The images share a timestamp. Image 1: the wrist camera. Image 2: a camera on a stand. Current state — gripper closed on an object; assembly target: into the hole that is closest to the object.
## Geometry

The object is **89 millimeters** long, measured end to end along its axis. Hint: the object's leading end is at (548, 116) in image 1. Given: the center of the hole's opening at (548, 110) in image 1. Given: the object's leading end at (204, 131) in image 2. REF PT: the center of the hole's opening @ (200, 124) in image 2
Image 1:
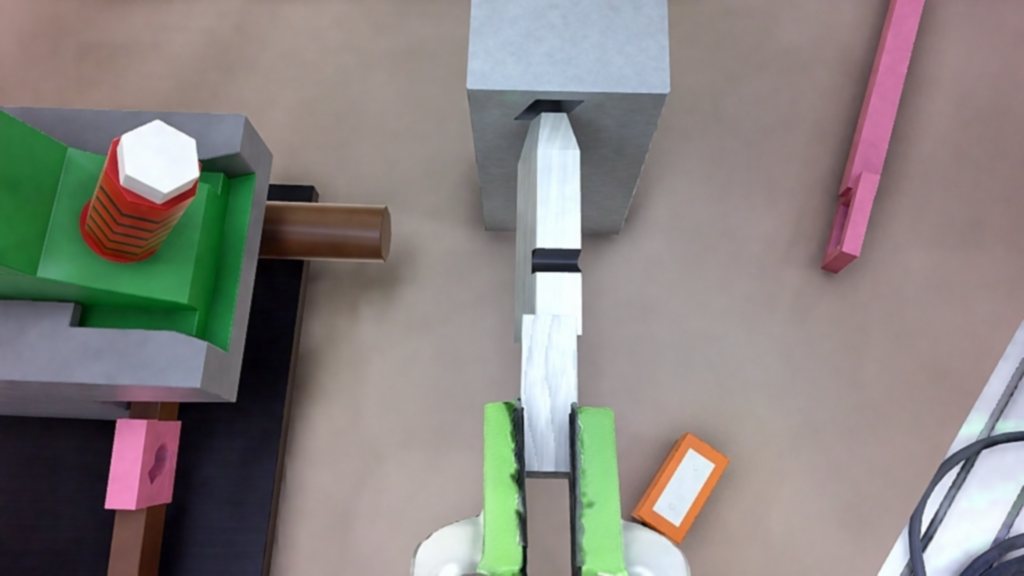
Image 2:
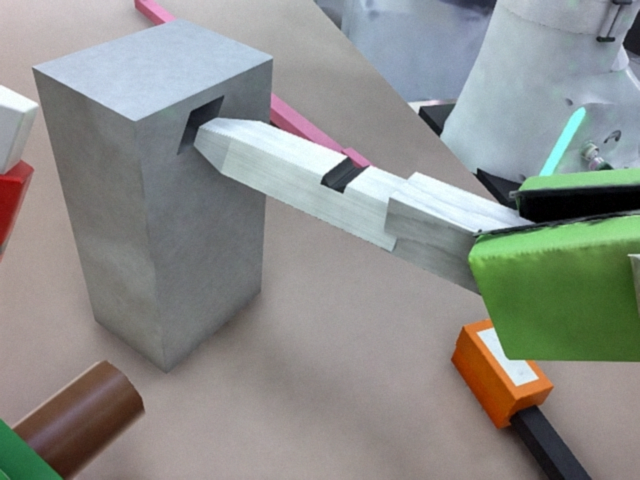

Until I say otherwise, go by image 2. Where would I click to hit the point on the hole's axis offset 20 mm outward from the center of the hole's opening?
(262, 155)

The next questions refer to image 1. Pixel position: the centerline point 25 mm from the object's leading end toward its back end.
(548, 205)

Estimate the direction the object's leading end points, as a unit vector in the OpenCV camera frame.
[0.02, -0.94, 0.34]

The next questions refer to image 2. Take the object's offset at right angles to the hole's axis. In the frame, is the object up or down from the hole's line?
It's down from the line in the frame.

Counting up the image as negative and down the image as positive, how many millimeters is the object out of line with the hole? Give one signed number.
+1.0 mm

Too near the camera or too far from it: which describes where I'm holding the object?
Too far from it.

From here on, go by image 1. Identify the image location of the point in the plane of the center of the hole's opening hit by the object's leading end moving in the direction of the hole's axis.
(548, 113)

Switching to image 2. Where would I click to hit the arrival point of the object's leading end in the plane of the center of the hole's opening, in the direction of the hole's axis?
(201, 129)

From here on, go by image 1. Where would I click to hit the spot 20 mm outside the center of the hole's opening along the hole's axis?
(546, 182)

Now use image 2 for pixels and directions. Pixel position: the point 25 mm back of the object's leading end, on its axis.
(283, 165)

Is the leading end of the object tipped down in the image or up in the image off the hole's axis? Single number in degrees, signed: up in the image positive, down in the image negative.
-2.9

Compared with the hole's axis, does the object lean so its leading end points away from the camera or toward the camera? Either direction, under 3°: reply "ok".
ok

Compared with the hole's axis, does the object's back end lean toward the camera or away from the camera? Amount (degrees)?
1.5° toward

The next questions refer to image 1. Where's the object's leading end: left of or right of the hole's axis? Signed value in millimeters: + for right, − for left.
0.1
